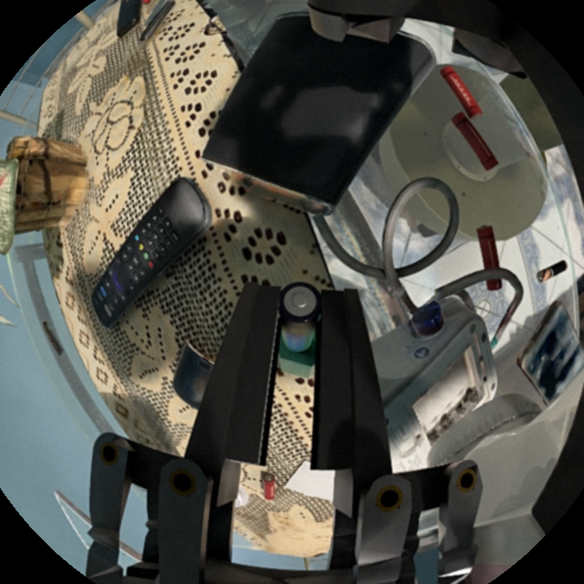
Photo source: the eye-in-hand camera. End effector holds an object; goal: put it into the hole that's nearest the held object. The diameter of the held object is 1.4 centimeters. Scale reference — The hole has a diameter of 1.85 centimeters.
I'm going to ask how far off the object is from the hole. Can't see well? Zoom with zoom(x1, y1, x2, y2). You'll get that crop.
zoom(230, 260, 350, 380)
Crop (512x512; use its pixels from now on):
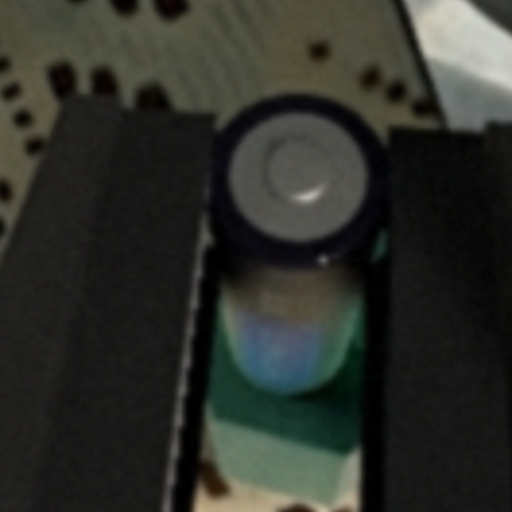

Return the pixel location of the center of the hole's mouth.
[313, 327]

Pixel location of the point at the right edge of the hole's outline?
[390, 333]

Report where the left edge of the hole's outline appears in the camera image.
[236, 320]

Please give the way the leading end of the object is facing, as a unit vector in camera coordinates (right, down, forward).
[0.01, 0.42, 0.91]

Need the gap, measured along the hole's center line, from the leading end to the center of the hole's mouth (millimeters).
1 mm

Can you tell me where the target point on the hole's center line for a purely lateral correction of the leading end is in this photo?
[313, 323]

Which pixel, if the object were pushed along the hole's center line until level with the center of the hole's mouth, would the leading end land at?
[288, 340]

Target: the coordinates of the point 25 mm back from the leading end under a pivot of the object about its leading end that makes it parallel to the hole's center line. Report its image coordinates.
[294, 243]

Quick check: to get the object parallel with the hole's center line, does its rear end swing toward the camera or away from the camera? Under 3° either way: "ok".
Away

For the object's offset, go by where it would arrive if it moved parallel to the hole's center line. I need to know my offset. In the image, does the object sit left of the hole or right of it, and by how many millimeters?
Left of it, 3 mm

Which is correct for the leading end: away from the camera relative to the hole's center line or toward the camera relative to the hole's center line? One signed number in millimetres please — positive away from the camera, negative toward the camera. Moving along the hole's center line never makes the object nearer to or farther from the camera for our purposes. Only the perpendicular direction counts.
-2

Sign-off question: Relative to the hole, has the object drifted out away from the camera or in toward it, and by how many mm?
In toward the camera, 2 mm
